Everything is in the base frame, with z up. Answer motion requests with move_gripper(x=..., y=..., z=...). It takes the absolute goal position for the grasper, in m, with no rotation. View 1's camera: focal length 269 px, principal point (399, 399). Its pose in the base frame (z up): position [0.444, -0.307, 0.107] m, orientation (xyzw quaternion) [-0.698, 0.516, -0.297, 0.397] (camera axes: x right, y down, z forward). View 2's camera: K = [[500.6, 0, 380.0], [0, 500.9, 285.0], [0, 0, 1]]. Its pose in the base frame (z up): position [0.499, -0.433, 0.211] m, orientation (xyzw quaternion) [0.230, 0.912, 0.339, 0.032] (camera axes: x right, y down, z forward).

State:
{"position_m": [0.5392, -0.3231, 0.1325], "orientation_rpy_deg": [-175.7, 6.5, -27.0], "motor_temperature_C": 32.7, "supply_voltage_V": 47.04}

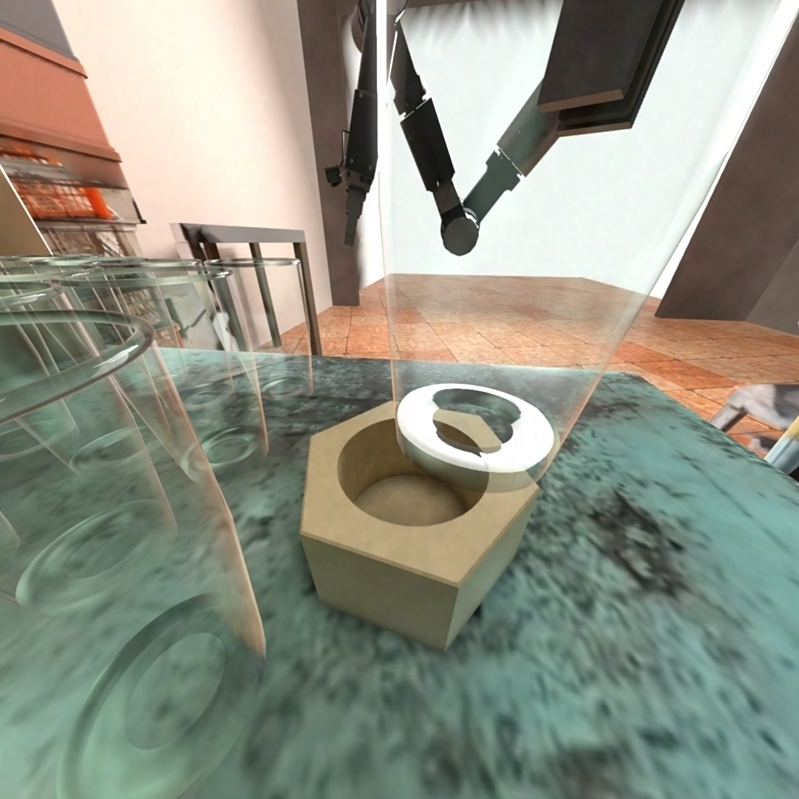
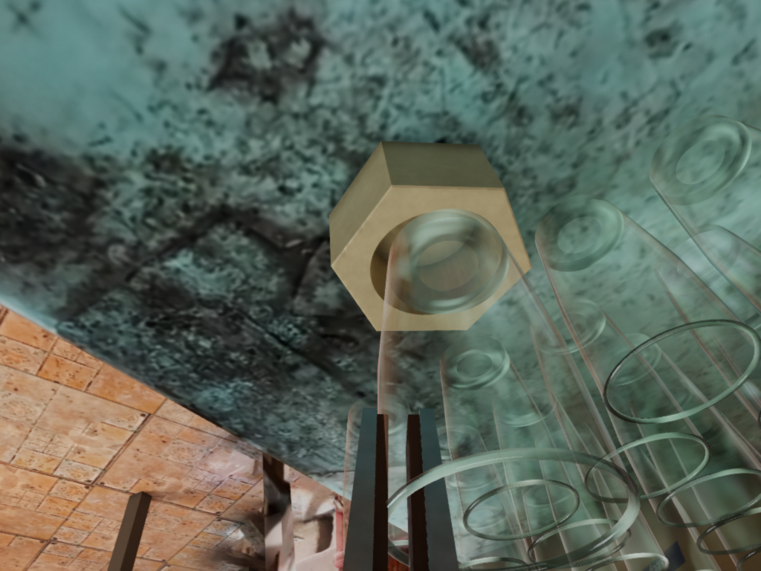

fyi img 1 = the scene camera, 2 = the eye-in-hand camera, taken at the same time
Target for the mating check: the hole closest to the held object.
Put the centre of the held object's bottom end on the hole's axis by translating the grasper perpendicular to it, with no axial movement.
move_gripper(x=0.5478, y=-0.3033, z=0.1325)
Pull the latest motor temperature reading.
32.7 C
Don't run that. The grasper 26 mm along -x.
move_gripper(x=0.5132, y=-0.3231, z=0.1325)
